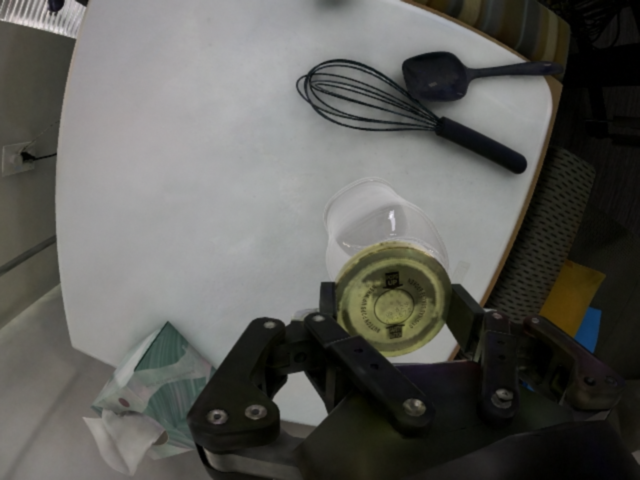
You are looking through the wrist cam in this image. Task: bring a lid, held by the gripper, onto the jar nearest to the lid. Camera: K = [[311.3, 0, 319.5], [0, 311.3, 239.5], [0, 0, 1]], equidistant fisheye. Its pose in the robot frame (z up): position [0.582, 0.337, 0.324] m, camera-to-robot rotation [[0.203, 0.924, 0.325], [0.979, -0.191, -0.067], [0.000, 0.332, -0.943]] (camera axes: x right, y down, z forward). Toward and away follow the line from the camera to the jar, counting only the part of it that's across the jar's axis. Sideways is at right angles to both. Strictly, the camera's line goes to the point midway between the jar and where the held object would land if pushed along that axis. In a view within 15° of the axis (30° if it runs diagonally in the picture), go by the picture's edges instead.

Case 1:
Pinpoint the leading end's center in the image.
[390, 298]
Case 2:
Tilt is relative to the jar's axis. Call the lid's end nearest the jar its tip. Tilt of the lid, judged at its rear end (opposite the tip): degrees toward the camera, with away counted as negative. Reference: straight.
4°
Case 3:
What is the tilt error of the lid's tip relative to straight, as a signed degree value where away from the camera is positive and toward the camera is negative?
+4°
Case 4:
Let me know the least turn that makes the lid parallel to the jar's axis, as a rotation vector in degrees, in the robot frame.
[-1, 4, 0]
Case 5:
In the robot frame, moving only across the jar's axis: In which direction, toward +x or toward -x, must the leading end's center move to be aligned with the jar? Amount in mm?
3.5 mm +x
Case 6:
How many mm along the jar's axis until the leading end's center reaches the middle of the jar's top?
6.3 mm
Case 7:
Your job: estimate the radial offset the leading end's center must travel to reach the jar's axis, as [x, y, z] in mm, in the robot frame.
[3.5, 9.9, 0.0]
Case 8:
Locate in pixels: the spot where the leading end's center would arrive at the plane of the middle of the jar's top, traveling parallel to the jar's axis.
[388, 292]
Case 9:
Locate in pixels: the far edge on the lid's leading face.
[409, 341]
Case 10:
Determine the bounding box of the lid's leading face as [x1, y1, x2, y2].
[330, 240, 446, 347]
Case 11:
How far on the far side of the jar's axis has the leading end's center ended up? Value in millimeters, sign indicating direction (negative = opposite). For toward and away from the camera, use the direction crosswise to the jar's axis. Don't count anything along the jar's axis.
-6.0
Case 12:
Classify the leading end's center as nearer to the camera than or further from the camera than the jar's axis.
nearer
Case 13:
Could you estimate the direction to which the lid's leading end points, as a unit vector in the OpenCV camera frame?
[0.03, -0.27, 0.96]
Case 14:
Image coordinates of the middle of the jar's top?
[405, 294]
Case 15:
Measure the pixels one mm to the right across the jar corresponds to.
1.7
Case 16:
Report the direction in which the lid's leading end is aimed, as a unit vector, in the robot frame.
[0.07, 0.01, -1.00]
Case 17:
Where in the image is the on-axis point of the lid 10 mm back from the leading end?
[393, 306]
